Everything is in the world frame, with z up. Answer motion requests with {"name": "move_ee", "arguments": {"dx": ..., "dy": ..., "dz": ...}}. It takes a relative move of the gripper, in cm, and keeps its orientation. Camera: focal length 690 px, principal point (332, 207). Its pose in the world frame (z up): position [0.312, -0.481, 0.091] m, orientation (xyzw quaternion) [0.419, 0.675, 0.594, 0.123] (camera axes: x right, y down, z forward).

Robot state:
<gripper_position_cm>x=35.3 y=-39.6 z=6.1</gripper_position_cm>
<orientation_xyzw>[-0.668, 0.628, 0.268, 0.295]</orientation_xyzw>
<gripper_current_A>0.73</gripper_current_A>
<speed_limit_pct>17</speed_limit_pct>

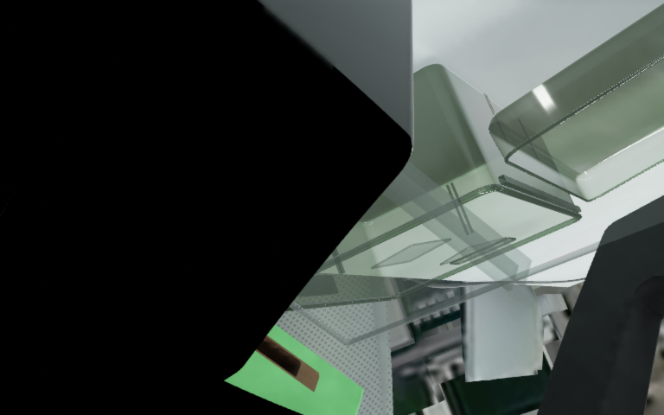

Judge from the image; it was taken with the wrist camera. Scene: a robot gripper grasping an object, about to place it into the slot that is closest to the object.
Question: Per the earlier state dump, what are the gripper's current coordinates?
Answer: x=35.3 y=-39.6 z=6.1
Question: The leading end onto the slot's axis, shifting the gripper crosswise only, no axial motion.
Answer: {"name": "move_ee", "arguments": {"dx": 0.0, "dy": 0.0, "dz": 0.0}}
